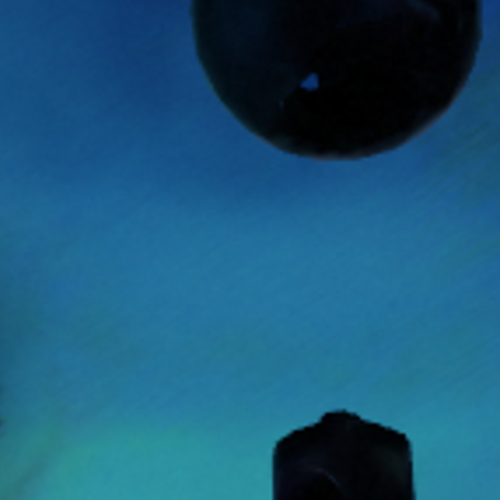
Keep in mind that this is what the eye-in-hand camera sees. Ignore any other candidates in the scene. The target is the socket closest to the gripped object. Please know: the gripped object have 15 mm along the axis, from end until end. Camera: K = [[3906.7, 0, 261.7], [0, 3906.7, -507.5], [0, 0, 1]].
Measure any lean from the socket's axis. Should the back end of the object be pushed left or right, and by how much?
Right, 6°
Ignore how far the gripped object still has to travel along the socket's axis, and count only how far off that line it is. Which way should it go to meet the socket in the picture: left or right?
Right
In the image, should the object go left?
No
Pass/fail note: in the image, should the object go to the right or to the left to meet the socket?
To the right
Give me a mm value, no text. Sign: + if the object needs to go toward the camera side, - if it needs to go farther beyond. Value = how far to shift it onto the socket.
4.6
